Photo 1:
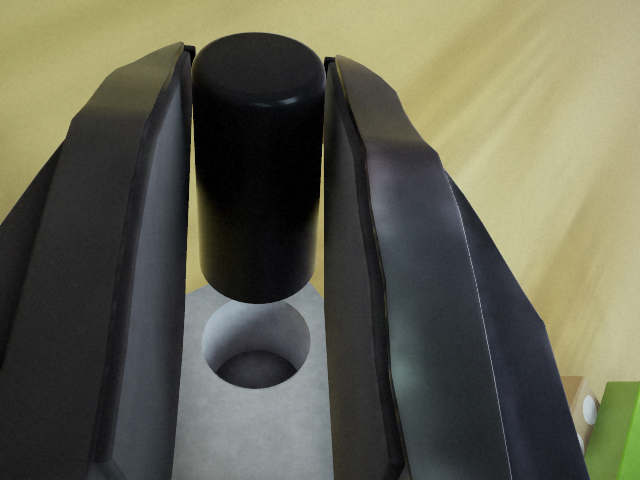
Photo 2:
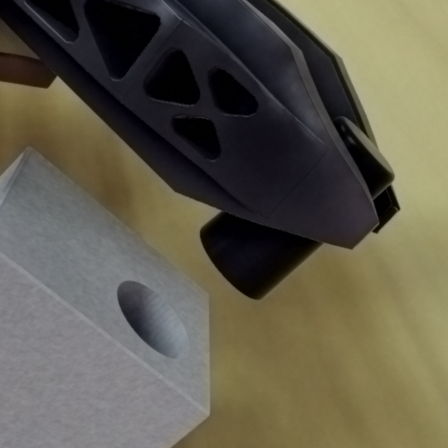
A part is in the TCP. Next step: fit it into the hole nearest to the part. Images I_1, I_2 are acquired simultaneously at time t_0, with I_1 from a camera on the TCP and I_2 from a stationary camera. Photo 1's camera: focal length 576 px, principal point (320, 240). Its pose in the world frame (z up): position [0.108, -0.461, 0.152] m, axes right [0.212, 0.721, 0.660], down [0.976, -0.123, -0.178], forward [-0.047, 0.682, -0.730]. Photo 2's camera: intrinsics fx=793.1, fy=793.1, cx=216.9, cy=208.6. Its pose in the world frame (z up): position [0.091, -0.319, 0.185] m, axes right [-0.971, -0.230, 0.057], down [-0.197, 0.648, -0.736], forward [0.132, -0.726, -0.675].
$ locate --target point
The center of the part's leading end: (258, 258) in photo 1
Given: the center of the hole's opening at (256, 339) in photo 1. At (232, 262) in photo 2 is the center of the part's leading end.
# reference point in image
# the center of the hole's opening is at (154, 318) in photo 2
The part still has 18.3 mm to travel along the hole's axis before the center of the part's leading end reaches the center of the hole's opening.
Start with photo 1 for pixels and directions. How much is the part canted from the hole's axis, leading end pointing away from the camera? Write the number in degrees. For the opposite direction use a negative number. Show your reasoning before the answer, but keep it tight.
Leading end at (258, 258)
30 mm back along its center line: (259, 66)
If it were straight, that would be at (259, 70)
The difference has a component of 3.6 px away from the camera
At about 5.49 px/mm, that's 3.6 / 5.49 = 0.7 mm
Its tail end leans asin(0.7 / 30) = 1° that way, so its leading end points towards the camera
Answer: -1

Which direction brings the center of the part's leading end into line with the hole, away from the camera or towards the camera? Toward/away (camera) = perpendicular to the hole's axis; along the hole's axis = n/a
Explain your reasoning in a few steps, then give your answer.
Photo 1: leading end at (258, 258), hole at (256, 339)
Photo 2: leading end at (232, 262), hole at (154, 318)
Let g be the gap along the axis, d the offset away from photo 1's camera, and s the offset to the right in photo 1
s ≈ 0.3 mm
In photo 1 it looks 11.2 mm out along the axis: 0.52 g + 0.85 d = 11.2
In photo 2 it looks 16.2 mm out along the axis: 0.9 g - 0.07 d - 0.43 s = 16.2
Solving: g = 18.3 mm, d = 2.0 mm
Answer: towards
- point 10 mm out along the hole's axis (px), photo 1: (256, 303)
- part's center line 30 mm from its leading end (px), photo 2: (366, 147)
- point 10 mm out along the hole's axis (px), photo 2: (192, 284)
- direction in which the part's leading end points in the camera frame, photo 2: [-0.71, 0.63, 0.30]
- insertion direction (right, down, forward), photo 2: [-0.70, 0.65, 0.29]
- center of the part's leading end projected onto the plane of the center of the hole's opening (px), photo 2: (160, 327)
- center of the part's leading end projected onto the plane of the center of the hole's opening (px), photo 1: (258, 328)
